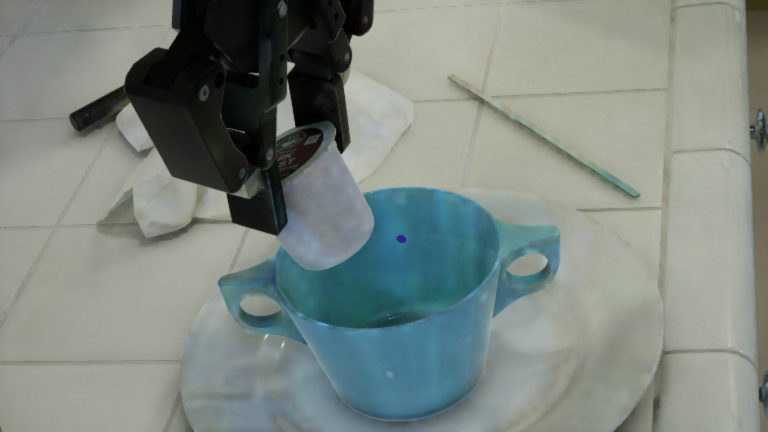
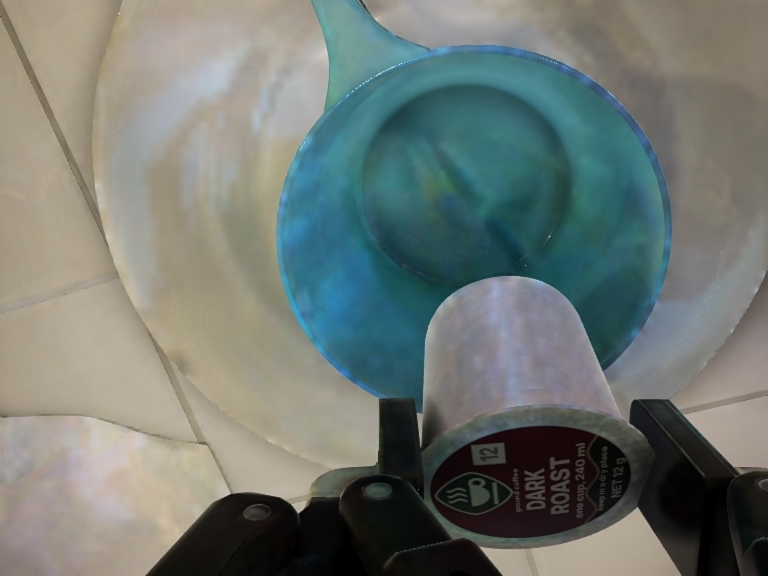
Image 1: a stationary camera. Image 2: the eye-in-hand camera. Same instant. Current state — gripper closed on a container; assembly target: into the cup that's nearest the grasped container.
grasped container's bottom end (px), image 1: (339, 244)
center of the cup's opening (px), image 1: (386, 254)
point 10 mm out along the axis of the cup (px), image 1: (382, 235)
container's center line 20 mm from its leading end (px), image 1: (314, 207)
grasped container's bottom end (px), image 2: (500, 325)
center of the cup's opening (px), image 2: (469, 250)
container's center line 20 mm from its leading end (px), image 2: (511, 388)
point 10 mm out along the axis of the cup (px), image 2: (471, 263)
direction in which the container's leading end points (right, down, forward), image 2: [-0.01, -0.68, 0.74]
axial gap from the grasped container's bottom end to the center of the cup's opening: 7.7 mm
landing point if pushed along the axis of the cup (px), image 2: (498, 313)
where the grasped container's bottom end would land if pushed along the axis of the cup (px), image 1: (342, 258)
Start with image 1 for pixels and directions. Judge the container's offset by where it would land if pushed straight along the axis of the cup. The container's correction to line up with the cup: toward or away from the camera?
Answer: Toward
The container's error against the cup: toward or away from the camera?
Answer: Away
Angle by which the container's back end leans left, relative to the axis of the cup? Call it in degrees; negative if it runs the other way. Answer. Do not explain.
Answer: 19.6
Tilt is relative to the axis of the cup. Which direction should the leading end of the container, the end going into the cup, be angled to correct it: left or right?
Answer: left
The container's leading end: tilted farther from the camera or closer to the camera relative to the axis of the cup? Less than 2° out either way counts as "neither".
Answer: closer
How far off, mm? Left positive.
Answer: 18.3 mm
